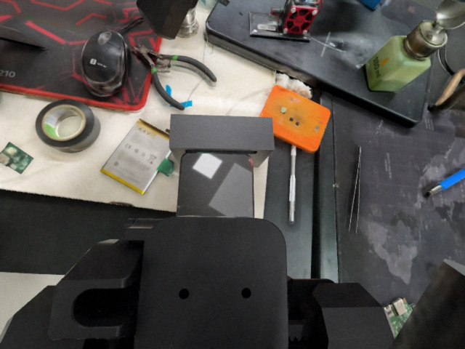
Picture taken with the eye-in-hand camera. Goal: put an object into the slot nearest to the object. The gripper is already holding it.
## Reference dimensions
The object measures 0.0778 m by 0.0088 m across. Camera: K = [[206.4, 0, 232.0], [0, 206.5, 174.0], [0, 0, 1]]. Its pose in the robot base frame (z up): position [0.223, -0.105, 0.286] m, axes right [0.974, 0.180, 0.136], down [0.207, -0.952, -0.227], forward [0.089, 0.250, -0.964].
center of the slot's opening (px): [221, 151]
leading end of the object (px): [217, 153]
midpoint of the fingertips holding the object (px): [213, 260]
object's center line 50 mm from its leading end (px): [216, 199]
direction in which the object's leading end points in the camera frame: [0.00, -0.96, 0.27]
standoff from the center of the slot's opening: 3.1 mm
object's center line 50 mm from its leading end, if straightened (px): [217, 199]
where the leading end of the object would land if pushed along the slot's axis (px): [217, 150]
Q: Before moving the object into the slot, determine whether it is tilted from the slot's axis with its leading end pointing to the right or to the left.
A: right
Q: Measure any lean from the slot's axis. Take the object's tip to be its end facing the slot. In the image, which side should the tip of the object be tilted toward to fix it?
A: Left
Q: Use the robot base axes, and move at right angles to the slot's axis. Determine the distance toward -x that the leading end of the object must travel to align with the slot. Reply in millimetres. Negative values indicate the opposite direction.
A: -5.0
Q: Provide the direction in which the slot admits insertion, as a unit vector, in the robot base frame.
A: [-0.20, 0.98, 0.00]
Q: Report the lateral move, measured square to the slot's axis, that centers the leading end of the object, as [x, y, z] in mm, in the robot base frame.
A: [5.0, 1.1, -3.6]
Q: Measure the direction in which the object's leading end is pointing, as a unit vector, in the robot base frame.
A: [-0.17, 0.98, -0.04]
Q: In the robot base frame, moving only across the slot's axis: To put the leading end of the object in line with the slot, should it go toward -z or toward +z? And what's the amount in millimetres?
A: Can't tell exactly from this view: somewhere between 8.0 mm -z and 6.0 mm +z. I'd look again from closer, or from another side.
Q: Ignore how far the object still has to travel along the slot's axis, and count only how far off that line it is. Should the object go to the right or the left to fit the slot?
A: It should go to the right.
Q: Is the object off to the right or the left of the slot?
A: It's off to the left.
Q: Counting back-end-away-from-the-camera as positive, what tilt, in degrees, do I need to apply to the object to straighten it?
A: 2 degrees
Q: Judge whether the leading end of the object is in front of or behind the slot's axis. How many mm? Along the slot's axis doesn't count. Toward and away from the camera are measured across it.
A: Unclear from this view: somewhere between 9.0 mm in front and 6.0 mm behind. A closer look or another angle would help.
